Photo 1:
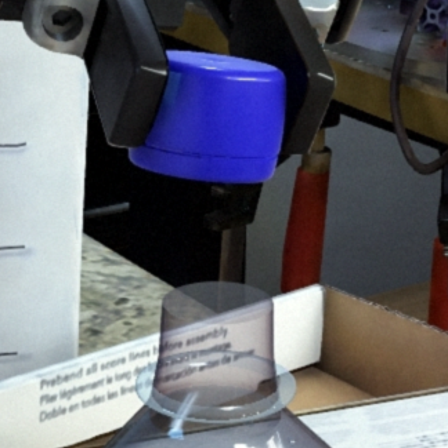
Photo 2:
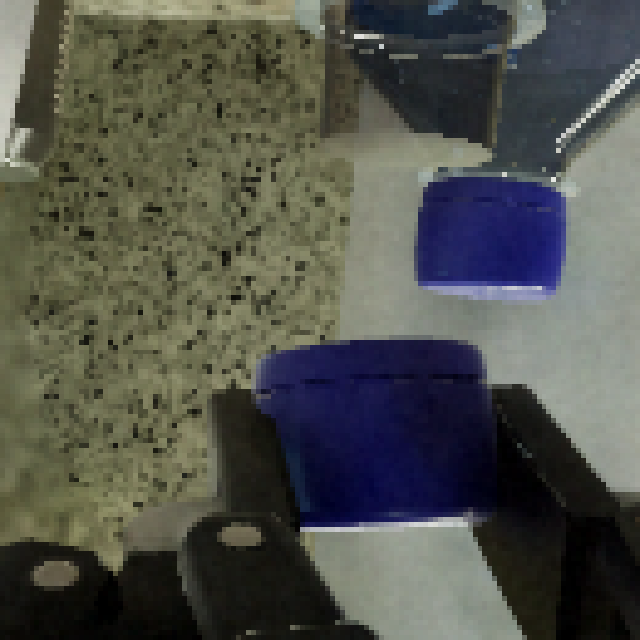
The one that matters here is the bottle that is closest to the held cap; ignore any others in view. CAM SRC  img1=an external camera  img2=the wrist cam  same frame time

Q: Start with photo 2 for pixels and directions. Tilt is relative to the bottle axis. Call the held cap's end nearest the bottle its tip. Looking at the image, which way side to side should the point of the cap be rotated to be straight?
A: Right
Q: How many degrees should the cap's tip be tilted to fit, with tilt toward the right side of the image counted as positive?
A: 10°
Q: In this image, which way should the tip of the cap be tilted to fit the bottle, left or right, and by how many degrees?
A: Right, 10 degrees
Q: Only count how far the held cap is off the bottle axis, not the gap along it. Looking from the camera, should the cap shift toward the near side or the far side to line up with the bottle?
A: Far side
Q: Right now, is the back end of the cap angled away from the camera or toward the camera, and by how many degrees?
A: Toward the camera, 5 degrees
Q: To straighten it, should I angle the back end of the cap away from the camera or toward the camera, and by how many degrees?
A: Away from the camera, 5 degrees
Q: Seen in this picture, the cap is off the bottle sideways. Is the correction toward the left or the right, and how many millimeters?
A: Toward the right, 2.4 mm
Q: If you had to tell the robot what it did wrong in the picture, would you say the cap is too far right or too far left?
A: I'd say it's too far left.
